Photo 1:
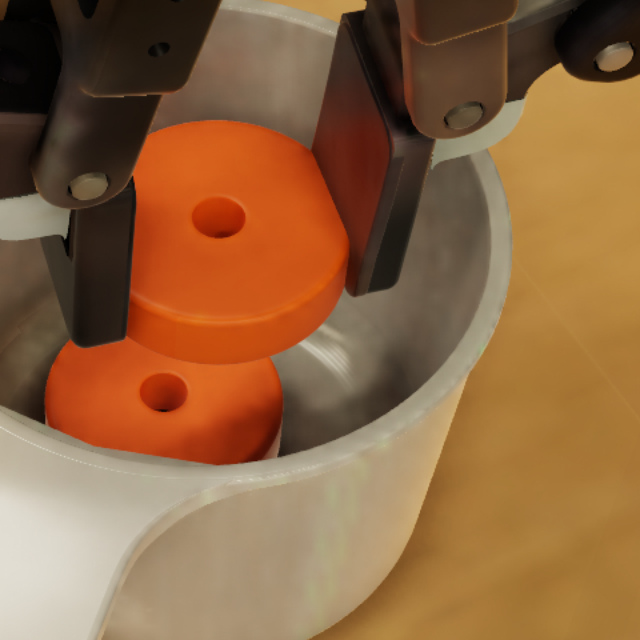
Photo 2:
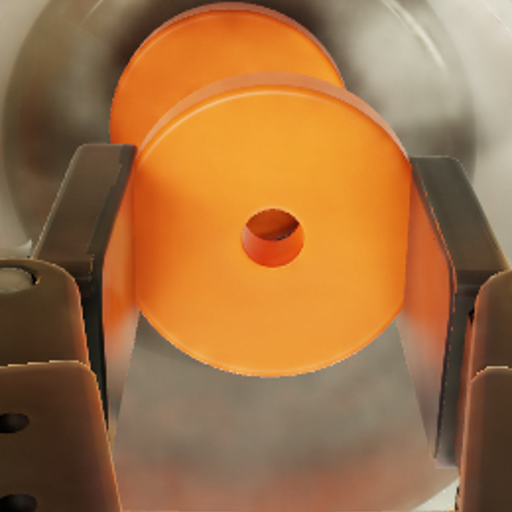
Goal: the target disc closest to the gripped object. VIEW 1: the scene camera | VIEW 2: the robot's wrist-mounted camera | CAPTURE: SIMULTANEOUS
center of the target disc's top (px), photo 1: (164, 394)
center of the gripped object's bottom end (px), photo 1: (215, 262)
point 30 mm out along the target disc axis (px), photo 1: (167, 271)
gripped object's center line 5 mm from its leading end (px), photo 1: (217, 240)
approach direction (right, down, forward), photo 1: [0.02, 0.59, 0.81]
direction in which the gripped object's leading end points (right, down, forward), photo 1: [0.01, 0.59, 0.81]
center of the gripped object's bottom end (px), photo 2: (272, 213)
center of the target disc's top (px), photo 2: (232, 133)
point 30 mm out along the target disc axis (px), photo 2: (224, 186)
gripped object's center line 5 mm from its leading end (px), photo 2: (272, 225)
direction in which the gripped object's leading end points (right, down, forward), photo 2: [-0.08, -0.31, 0.95]
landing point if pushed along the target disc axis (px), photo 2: (273, 150)
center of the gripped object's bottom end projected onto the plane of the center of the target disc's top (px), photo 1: (208, 398)

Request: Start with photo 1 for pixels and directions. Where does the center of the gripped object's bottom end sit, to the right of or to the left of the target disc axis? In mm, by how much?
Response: 6.7 mm right

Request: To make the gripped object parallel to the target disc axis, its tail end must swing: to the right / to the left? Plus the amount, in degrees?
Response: 1° left

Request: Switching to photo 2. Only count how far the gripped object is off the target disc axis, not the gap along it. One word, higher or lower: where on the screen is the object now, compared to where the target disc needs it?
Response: lower

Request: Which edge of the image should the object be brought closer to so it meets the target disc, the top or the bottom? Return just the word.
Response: top
